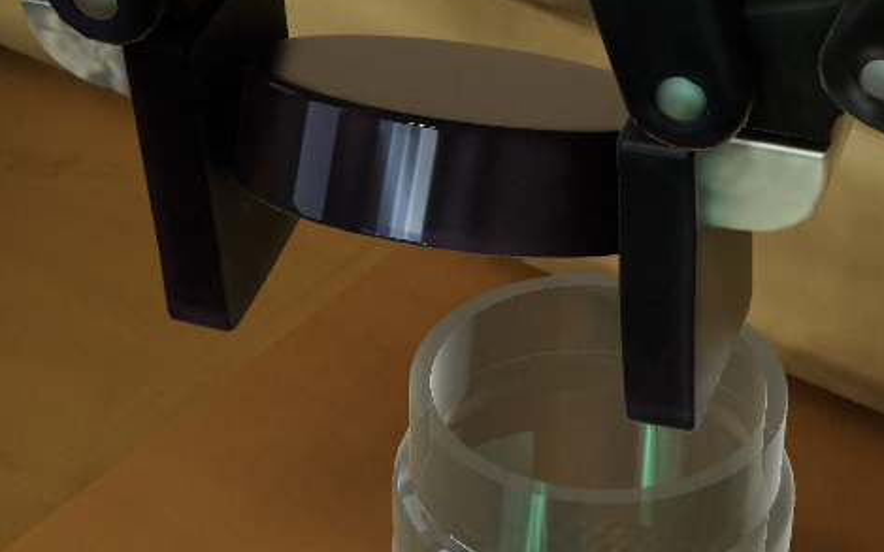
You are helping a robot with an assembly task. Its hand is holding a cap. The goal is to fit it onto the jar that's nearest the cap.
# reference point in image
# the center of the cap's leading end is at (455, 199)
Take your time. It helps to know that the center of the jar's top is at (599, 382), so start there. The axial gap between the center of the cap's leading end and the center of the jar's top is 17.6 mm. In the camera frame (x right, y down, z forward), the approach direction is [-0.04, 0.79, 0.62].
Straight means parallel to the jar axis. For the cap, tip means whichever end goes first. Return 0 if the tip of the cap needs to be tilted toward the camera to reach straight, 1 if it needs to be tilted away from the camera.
1
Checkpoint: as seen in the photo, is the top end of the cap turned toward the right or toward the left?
right
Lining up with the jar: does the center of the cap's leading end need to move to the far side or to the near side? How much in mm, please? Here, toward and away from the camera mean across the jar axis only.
Near side, 6.2 mm
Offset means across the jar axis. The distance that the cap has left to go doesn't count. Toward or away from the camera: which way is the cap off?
Away from the camera
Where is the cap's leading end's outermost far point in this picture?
(454, 152)
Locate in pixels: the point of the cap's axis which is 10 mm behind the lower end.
(467, 100)
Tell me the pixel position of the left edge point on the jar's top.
(408, 376)
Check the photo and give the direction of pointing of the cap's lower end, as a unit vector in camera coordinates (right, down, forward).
[-0.13, 0.95, 0.29]
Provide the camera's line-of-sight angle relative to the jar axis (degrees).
53°
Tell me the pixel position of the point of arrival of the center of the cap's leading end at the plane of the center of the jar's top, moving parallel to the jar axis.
(453, 341)
